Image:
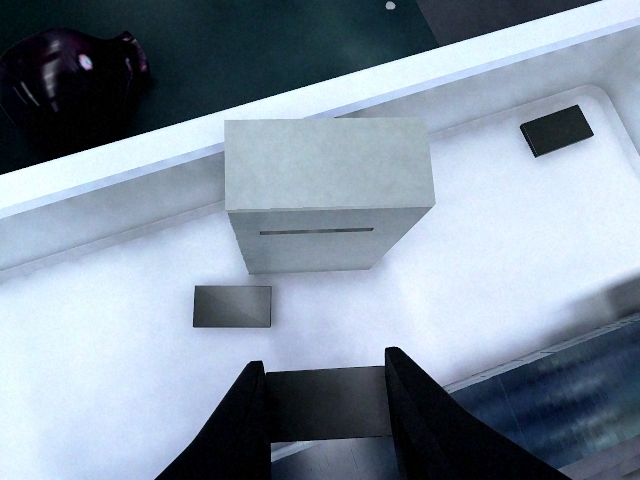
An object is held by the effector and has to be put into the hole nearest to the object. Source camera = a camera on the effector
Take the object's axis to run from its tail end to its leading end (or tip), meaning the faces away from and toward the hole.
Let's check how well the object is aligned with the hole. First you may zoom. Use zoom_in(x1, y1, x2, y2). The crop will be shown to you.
zoom_in(170, 140, 510, 480)
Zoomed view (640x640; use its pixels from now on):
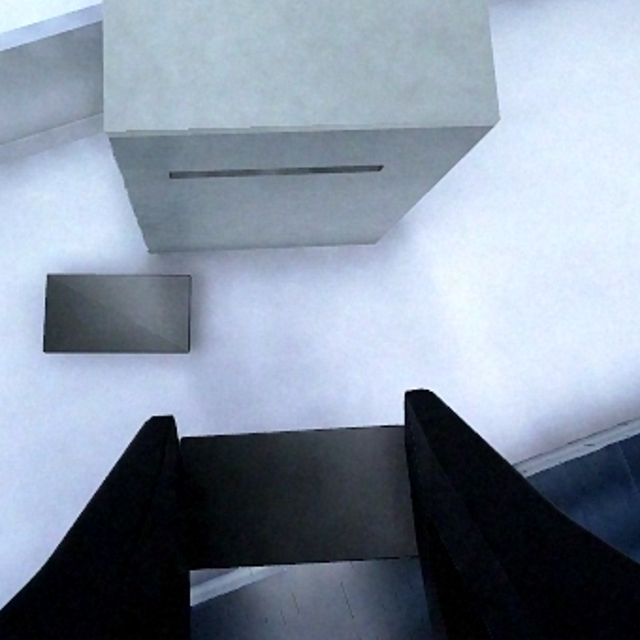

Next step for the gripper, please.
Roll the object 5 deg clockwise, as seen from its tail end. Move the object 6.2 mm away from the viewer. Then slide it straight in.

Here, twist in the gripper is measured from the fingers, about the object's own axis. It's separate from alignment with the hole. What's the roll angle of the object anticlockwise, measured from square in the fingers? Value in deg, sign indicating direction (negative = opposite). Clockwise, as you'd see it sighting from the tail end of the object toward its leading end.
1

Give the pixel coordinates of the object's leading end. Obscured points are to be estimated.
[294, 430]

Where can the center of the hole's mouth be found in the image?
[276, 171]

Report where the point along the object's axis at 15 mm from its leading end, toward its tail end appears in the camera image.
[302, 561]

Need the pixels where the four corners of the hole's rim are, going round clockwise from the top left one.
[168, 172], [384, 164], [380, 171], [169, 178]

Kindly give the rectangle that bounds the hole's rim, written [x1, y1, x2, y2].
[168, 164, 384, 178]

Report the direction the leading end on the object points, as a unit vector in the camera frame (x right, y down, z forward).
[-0.06, -0.97, 0.24]

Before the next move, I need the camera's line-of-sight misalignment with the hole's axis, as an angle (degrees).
76 deg

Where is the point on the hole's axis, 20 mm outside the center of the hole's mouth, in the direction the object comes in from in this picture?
[285, 318]

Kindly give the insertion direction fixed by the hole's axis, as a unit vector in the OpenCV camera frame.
[-0.05, -0.97, 0.22]

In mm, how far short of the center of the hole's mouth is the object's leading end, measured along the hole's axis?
34.2 mm

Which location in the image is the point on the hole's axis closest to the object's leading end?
[291, 429]

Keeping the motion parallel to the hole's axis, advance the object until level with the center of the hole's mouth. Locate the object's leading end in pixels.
[279, 160]

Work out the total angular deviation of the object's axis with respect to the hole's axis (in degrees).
1 deg
